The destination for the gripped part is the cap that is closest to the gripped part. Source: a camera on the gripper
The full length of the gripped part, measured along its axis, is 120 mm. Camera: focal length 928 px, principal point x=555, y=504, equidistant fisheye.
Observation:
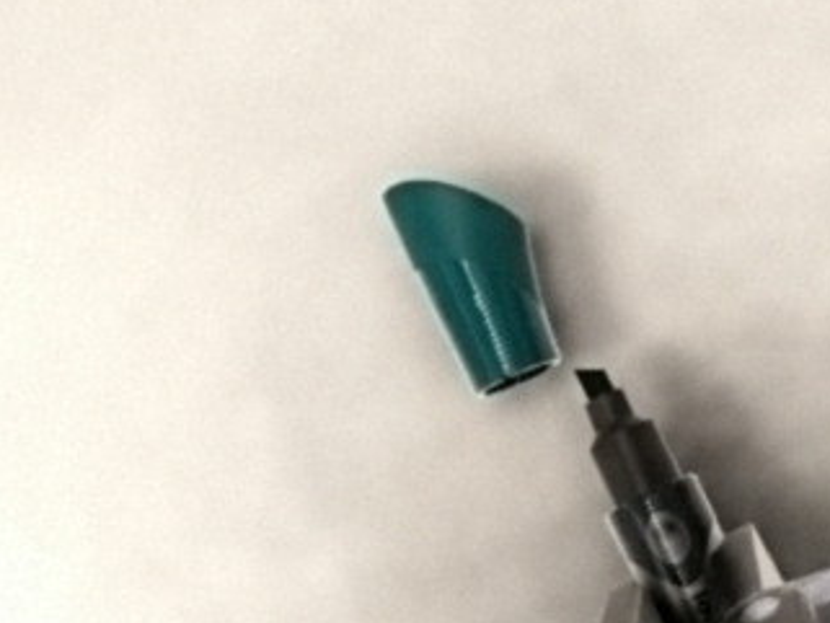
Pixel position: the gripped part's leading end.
x=583, y=367
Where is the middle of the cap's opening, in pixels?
x=518, y=378
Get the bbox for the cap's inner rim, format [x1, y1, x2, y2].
[482, 362, 554, 394]
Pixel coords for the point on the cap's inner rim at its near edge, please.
x=515, y=374
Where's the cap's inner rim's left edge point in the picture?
x=483, y=394
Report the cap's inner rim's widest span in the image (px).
78
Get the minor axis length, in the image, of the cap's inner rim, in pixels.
9
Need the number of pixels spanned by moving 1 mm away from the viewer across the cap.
0.7
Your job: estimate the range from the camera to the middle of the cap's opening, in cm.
16.2 cm
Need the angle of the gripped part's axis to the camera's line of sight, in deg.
78
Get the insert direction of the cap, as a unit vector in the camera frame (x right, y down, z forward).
[-0.40, -0.92, -0.02]
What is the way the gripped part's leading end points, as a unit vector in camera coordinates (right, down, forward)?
[-0.42, -0.90, 0.08]
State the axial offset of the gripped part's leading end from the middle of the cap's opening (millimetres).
3.3
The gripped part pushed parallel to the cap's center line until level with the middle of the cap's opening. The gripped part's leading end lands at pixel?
x=575, y=350
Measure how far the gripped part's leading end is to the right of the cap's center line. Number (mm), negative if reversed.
10.8
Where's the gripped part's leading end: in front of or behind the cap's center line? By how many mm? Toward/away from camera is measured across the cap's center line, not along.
Unclear from this view: somewhere between 14.0 mm in front and 2.0 mm behind. A closer look or another angle would help.
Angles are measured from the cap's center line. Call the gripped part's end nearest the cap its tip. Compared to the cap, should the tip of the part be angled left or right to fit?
Right.
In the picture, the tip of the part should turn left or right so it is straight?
right
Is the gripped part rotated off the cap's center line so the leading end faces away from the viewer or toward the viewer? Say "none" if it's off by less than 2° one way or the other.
away
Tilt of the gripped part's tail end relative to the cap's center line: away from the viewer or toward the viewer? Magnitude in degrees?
6° toward
